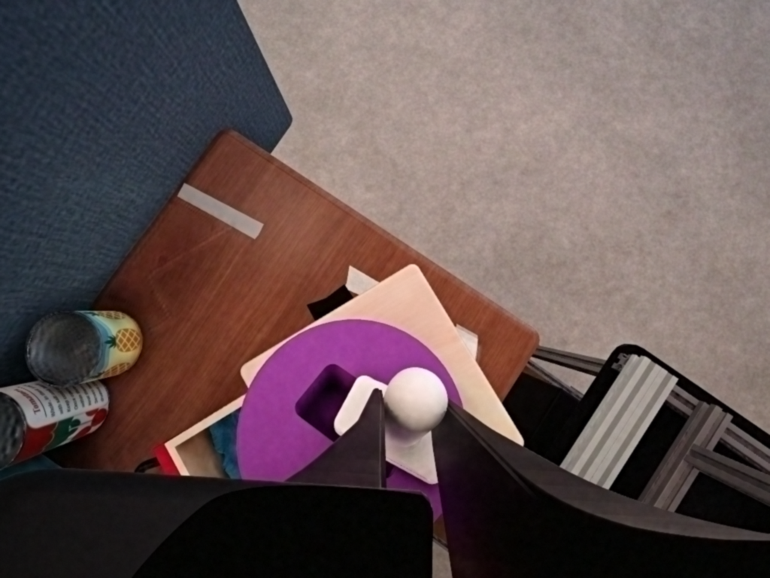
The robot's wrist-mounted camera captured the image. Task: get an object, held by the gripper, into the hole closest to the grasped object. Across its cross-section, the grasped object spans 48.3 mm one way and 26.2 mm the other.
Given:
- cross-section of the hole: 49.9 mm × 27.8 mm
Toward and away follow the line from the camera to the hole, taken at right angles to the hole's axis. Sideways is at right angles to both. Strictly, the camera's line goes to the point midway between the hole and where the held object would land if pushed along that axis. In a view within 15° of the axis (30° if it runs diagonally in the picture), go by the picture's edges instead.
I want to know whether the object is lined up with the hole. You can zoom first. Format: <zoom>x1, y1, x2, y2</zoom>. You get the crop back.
<zoom>300, 278, 600, 578</zoom>
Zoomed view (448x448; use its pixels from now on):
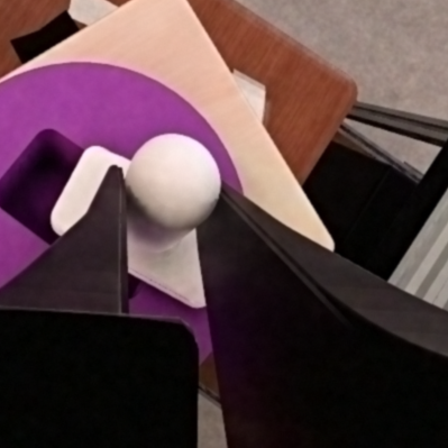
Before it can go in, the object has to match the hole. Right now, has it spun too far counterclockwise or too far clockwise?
counterclockwise
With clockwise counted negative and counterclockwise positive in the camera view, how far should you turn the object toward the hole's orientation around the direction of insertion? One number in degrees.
-8°
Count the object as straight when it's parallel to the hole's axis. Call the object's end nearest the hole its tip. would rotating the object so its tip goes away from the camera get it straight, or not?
no
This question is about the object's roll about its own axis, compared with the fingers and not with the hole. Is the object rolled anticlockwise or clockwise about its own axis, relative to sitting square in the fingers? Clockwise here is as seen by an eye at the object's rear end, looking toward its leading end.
Clockwise
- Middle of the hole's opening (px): (84, 206)
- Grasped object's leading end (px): (142, 224)
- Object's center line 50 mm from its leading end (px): (178, 174)
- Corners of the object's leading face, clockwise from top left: (88, 146), (234, 221), (204, 314), (45, 227)
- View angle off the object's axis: 14°
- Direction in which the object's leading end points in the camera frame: [-0.12, 0.54, 0.83]
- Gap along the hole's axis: 1.2 mm
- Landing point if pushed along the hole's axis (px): (141, 225)
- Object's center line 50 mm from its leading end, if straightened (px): (179, 163)
